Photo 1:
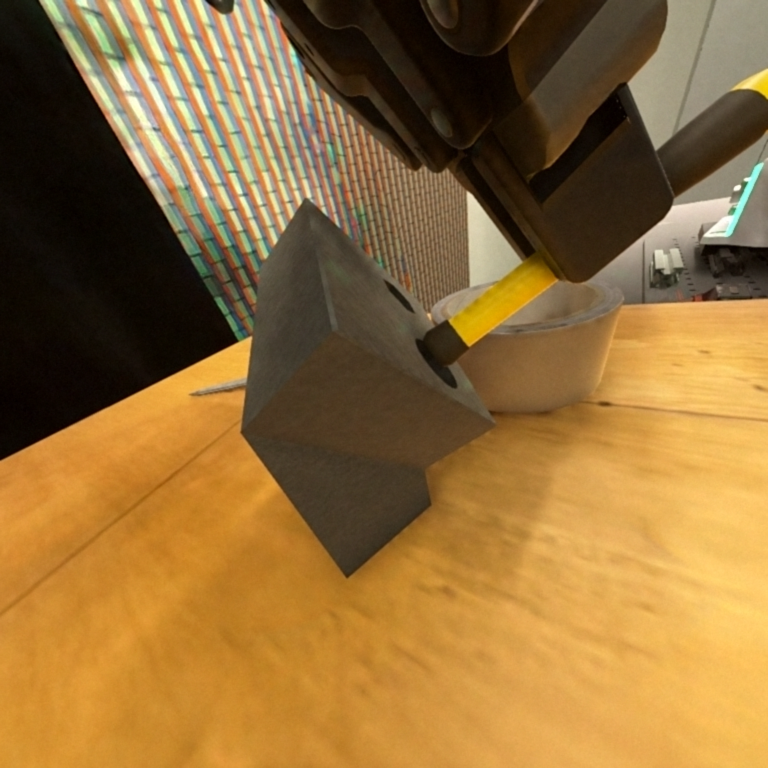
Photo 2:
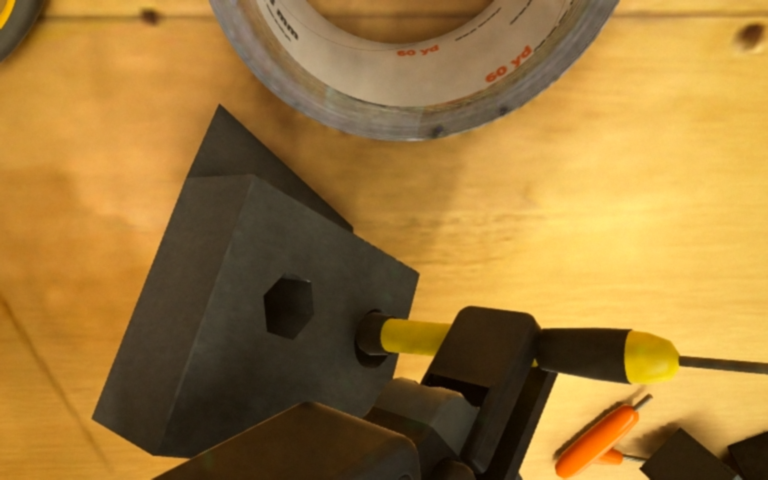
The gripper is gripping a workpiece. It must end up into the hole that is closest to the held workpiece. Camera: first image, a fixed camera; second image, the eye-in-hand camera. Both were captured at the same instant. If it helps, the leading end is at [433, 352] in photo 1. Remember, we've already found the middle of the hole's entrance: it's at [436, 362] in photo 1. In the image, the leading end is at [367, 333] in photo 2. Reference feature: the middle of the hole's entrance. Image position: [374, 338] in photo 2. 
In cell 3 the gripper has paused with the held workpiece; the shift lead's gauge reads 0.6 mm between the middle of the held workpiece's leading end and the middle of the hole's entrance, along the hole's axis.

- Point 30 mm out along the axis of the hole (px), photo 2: [457, 356]
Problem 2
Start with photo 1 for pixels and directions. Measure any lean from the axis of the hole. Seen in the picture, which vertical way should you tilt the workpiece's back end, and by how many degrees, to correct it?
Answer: Up, 2.1°
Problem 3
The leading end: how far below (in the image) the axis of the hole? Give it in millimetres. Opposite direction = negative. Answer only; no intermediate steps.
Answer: -3.0
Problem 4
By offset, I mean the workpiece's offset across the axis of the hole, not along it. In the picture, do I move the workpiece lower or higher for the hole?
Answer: Move it lower in the picture.
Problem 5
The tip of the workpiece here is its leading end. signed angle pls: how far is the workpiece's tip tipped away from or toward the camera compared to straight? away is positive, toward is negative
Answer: -4.4°
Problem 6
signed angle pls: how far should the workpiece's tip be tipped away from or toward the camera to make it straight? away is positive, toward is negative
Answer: +4.4°
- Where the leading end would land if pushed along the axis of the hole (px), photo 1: [432, 353]
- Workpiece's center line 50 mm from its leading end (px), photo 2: [522, 346]
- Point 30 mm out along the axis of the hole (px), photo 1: [533, 286]
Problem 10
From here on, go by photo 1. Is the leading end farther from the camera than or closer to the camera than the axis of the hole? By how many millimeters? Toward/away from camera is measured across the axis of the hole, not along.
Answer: Farther, 3.5 mm
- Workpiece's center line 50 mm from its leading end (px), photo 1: [604, 221]
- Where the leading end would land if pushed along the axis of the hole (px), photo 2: [366, 332]
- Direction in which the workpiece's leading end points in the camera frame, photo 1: [-0.74, 0.58, 0.34]
